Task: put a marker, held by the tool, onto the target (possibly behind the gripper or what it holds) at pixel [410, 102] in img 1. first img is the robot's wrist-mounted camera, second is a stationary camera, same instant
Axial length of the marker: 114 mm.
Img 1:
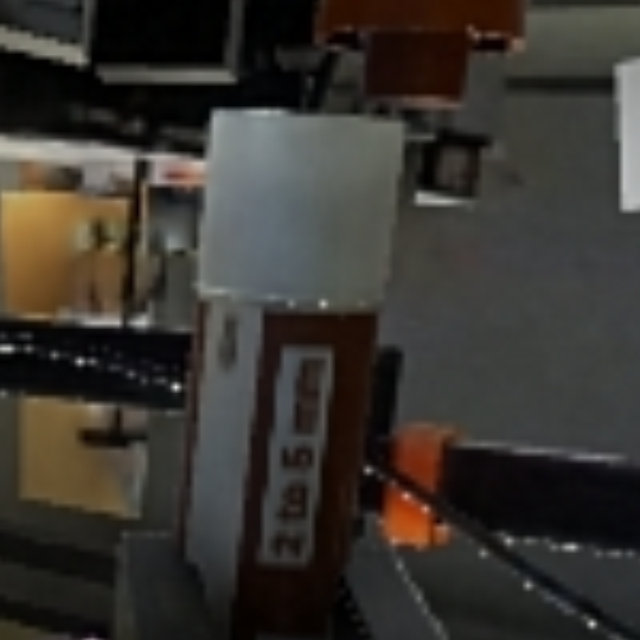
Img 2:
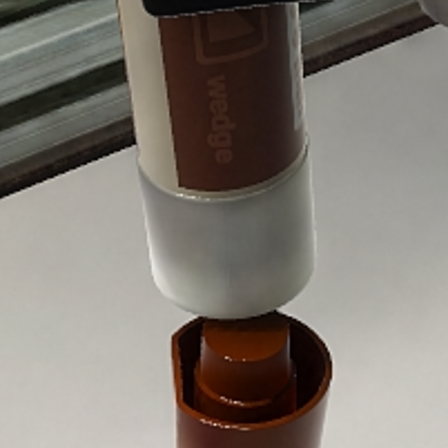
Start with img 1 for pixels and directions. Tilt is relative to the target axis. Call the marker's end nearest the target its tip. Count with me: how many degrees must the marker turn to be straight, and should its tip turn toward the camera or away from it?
5 degrees, away from the camera.
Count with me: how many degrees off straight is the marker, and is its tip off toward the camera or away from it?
5 degrees, toward the camera.
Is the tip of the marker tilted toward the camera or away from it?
toward
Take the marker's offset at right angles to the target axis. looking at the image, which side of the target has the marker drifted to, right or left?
left
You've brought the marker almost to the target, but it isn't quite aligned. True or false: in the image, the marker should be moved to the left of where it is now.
False
